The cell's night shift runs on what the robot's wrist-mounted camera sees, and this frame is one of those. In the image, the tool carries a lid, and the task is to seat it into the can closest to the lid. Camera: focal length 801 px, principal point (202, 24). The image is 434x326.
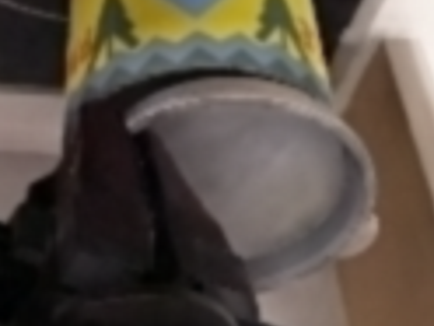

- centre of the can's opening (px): (200, 149)
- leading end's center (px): (223, 174)
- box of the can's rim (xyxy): [70, 70, 327, 211]
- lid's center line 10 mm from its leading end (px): (226, 209)
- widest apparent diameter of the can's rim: 257 px
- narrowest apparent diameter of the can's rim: 139 px
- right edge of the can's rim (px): (328, 138)
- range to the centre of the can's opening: 18.6 cm
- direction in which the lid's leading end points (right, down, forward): [-0.05, -0.59, 0.80]
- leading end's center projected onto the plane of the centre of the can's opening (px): (221, 149)
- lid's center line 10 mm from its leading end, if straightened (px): (226, 214)

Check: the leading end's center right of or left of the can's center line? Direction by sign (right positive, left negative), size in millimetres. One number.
4.6

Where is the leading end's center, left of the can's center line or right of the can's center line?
right

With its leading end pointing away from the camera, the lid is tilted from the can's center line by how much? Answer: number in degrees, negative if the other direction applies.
12
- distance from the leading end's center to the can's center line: 4.7 mm
